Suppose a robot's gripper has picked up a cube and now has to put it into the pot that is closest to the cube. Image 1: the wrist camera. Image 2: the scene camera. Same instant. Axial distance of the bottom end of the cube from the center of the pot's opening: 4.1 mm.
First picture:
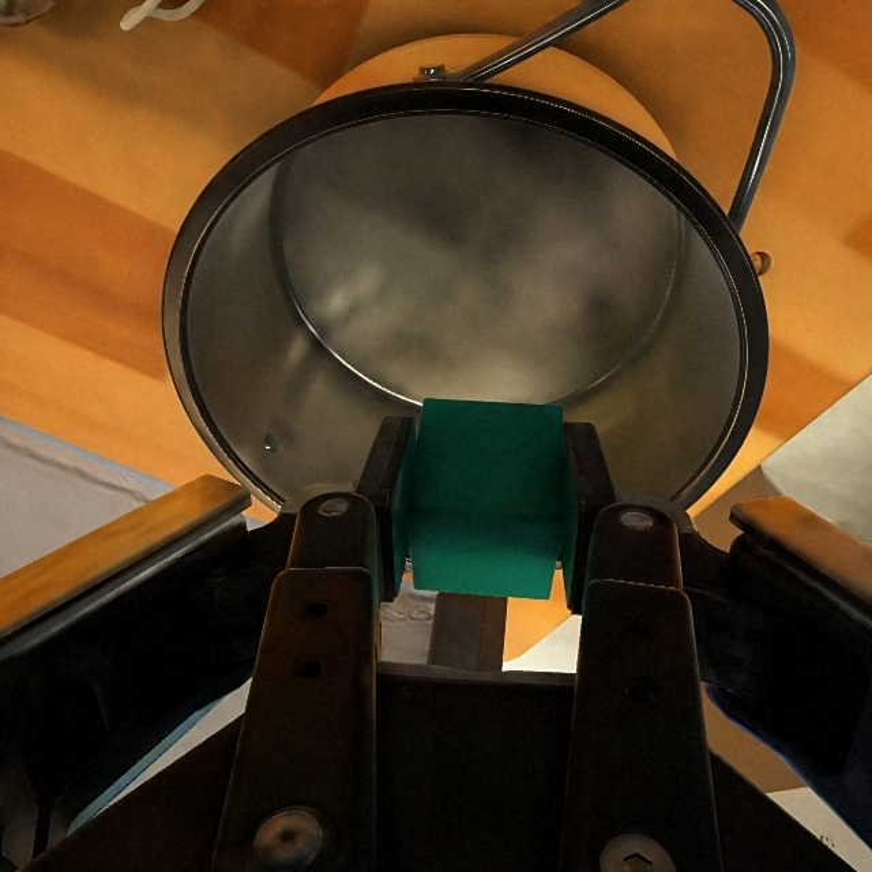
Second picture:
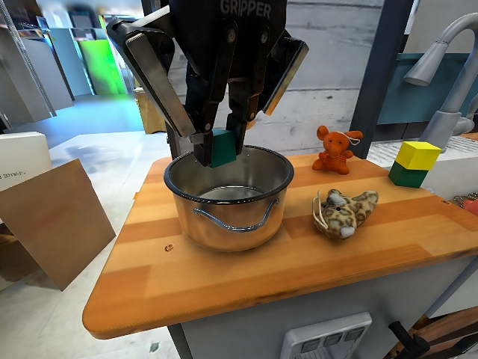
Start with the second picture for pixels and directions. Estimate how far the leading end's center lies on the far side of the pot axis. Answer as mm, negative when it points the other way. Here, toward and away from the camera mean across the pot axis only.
2.8
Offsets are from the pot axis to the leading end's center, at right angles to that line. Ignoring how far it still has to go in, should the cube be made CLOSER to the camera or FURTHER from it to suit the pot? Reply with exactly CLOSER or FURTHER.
CLOSER
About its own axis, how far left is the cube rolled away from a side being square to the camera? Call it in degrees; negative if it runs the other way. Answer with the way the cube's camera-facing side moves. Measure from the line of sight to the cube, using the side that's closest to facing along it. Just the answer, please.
-30
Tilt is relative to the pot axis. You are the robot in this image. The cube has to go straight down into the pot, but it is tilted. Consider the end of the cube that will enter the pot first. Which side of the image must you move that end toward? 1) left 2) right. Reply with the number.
1
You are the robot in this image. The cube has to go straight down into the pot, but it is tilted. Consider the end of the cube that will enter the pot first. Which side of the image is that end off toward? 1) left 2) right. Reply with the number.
2
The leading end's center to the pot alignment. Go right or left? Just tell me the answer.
Right
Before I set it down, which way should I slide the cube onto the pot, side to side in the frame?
Right
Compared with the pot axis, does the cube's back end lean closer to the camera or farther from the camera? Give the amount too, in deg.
Farther, 5 degrees
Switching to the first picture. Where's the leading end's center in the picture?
(490,447)
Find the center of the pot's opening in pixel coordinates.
(451,400)
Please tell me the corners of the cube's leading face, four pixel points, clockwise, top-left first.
(423,396), (562,404), (549,492), (428,483)
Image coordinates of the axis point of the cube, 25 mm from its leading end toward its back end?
(483,541)
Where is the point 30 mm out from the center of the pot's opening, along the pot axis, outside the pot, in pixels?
(435,501)
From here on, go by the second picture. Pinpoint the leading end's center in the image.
(216,160)
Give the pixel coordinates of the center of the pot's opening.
(229,165)
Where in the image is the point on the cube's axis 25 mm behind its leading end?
(213,136)
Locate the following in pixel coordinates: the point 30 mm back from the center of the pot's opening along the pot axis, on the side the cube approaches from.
(228,136)
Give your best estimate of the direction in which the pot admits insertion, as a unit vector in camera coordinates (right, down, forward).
[0.02, 0.87, 0.50]
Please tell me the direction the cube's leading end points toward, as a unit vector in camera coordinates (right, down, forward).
[0.09, 0.90, 0.43]
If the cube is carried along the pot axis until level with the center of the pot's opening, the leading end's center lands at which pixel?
(217,164)
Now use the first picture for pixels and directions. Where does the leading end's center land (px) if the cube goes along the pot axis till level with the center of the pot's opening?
(491,434)
